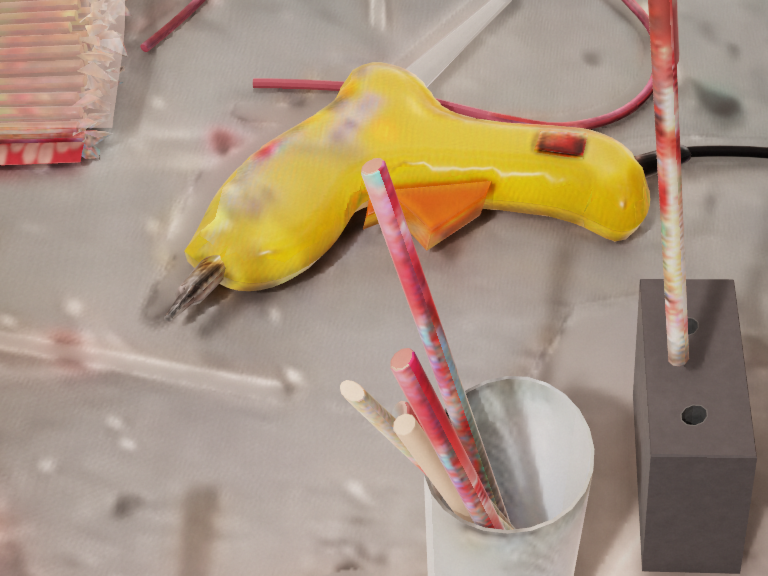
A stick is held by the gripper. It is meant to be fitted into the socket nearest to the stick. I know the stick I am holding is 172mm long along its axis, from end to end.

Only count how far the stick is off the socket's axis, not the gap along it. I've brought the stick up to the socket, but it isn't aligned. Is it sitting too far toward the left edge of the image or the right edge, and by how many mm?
The left edge, 4.6 mm
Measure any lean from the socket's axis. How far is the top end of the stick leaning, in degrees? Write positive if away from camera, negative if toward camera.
-5.0°
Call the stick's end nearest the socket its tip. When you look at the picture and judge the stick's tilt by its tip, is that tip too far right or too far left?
The tip is too far right.
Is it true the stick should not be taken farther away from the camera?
Yes
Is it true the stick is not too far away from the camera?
No
